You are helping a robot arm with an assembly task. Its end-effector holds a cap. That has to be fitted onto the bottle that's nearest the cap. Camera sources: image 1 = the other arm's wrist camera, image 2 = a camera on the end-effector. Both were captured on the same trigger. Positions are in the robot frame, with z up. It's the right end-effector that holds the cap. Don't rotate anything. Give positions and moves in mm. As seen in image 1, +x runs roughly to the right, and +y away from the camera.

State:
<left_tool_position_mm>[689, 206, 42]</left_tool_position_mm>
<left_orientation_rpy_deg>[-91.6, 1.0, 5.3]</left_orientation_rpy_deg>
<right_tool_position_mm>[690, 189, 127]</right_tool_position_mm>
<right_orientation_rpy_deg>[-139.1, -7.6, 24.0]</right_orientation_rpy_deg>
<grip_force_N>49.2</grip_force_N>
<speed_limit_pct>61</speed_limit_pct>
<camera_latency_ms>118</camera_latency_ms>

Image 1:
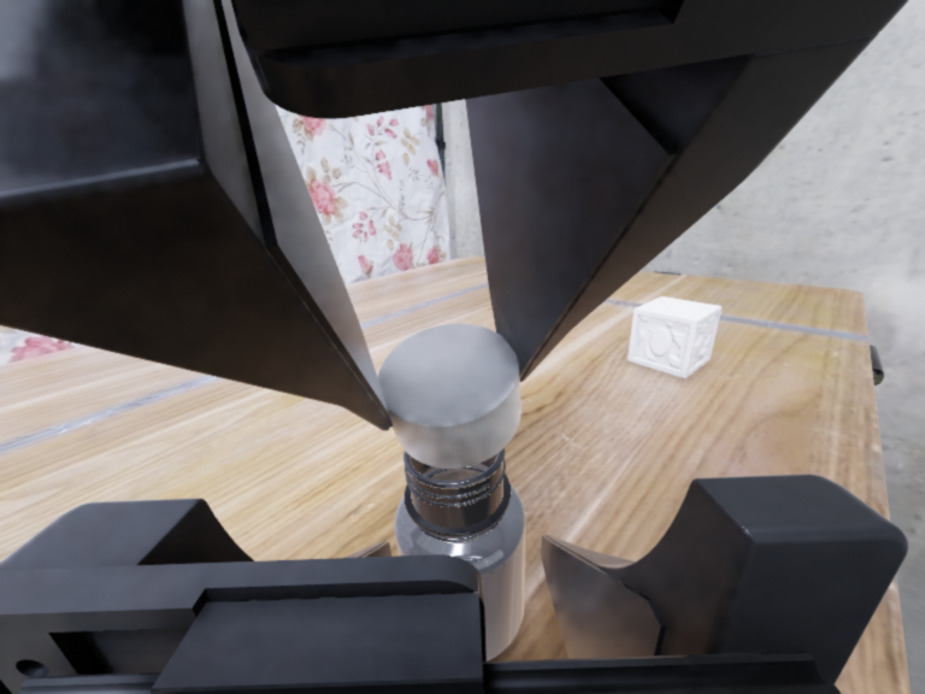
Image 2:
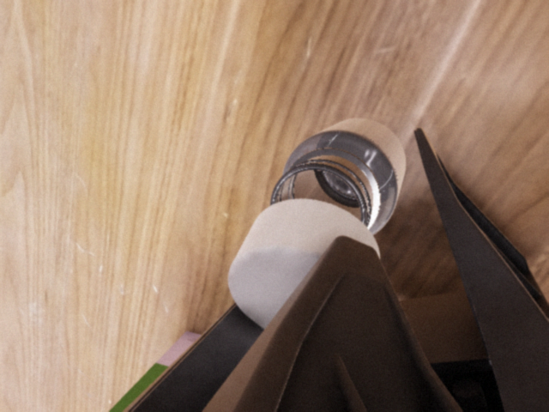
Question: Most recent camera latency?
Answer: 118 ms

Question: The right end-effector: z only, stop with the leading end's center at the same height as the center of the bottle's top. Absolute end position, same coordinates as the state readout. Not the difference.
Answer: [690, 189, 109]

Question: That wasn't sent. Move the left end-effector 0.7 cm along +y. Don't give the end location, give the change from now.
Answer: [0, 7, 0]
